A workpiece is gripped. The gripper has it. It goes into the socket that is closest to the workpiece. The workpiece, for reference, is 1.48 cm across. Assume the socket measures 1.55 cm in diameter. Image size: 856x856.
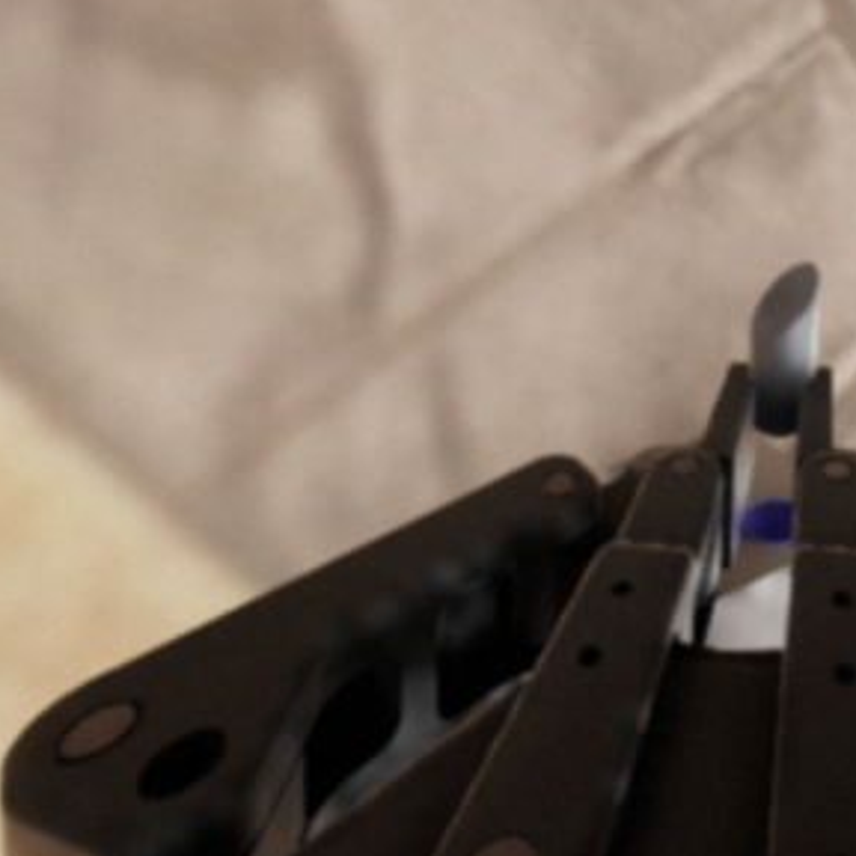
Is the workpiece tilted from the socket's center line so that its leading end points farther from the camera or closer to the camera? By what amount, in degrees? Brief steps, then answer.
If it were straight, the workpiece would be seen about 66° from end-on
It's seen about 55° from end-on
Its rear end leans 66 - 55 = 11° closer to the camera, so its leading end points farther from the camera
Answer: 11 degrees farther
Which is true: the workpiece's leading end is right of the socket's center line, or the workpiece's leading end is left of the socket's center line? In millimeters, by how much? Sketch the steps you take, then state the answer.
Leading end at [779, 422], socket at [776, 520]
Gap along the axis ≈ 23.1 mm
Pushed straight in, it lands at [774, 525]
Its miss has a component of 2.1 px left
Scale that way ≈ 4.39 px/mm
Offset = 2.1 / 4.39 = 0.5 mm
Answer: 0.5 mm left
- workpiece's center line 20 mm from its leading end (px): [782, 340]
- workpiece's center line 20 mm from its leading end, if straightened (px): [783, 333]
